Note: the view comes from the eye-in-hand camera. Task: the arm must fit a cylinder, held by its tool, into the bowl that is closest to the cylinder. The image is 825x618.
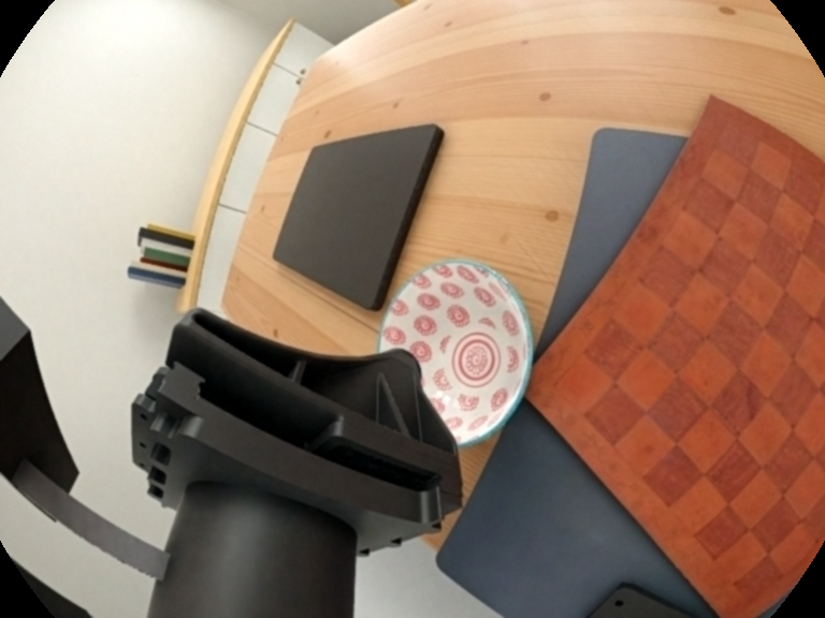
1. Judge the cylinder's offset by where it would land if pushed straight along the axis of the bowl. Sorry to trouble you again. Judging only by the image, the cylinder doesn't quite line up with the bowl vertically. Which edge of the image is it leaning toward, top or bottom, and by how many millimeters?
Bottom, 12.7 mm
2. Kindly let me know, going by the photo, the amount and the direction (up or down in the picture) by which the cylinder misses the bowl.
Down, 12.7 mm
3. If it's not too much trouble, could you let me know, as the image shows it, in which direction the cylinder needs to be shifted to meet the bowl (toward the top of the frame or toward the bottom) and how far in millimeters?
Toward the top of the frame, 12.7 mm
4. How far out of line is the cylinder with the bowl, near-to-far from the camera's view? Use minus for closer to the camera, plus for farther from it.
+10.8 mm
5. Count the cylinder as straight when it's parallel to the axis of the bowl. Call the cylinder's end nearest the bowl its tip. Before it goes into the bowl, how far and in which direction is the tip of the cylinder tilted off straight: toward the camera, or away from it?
13° away from the camera
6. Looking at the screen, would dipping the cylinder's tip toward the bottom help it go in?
Yes
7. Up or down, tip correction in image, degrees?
Down 15°
